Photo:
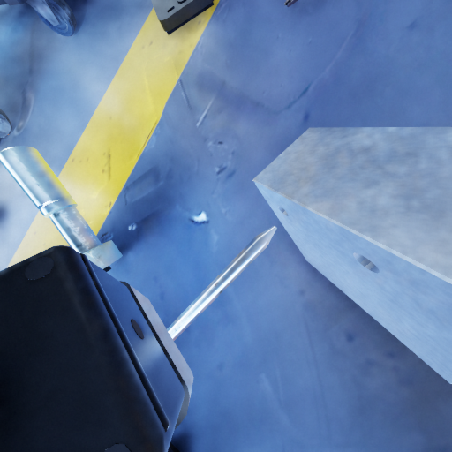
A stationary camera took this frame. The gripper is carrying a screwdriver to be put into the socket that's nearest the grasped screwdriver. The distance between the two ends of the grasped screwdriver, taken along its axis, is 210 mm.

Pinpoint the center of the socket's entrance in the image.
[282, 210]
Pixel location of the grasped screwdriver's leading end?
[275, 226]
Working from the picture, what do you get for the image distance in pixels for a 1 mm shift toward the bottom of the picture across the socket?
2.4
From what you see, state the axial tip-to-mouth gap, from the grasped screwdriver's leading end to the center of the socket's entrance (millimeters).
7.7 mm
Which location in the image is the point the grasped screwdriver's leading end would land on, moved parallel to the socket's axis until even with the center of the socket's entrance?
[291, 212]
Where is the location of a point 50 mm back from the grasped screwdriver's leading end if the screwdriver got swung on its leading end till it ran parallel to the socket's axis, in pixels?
[180, 310]
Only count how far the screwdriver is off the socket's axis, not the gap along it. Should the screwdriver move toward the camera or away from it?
away
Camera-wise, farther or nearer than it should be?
Nearer
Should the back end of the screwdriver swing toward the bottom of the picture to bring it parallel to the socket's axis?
No
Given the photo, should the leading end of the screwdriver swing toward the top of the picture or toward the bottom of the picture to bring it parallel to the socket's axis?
Down
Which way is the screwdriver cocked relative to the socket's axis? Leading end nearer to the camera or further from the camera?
Nearer
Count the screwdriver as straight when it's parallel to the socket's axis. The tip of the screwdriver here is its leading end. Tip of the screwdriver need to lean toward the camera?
No
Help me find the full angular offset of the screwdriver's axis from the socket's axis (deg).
7°
